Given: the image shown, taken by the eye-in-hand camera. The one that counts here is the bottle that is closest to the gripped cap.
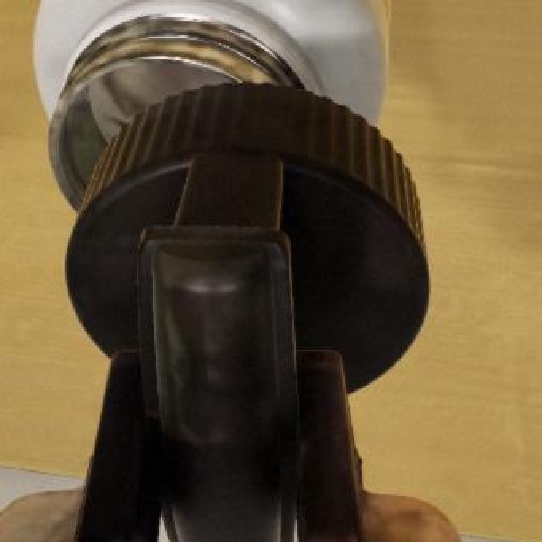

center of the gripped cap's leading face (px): (252, 222)
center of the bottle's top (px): (174, 172)
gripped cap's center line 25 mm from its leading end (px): (242, 310)
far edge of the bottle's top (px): (150, 262)
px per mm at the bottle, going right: 4.5
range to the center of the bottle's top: 18.5 cm
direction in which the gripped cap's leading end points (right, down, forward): [0.10, -0.65, 0.76]
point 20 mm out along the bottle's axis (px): (152, 231)
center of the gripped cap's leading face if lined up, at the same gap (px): (160, 209)
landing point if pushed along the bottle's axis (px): (261, 184)

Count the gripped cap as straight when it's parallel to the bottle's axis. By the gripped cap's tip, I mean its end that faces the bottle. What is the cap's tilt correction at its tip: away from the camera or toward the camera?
The tip needs 1.5° toward the camera.

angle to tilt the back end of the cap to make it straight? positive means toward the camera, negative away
-1.5°

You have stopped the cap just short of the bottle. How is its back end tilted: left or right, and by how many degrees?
Right, 4.8°

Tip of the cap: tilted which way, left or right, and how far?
4.8° to the left

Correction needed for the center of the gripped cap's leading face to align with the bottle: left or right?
left

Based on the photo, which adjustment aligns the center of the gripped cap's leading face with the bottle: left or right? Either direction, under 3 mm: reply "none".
left
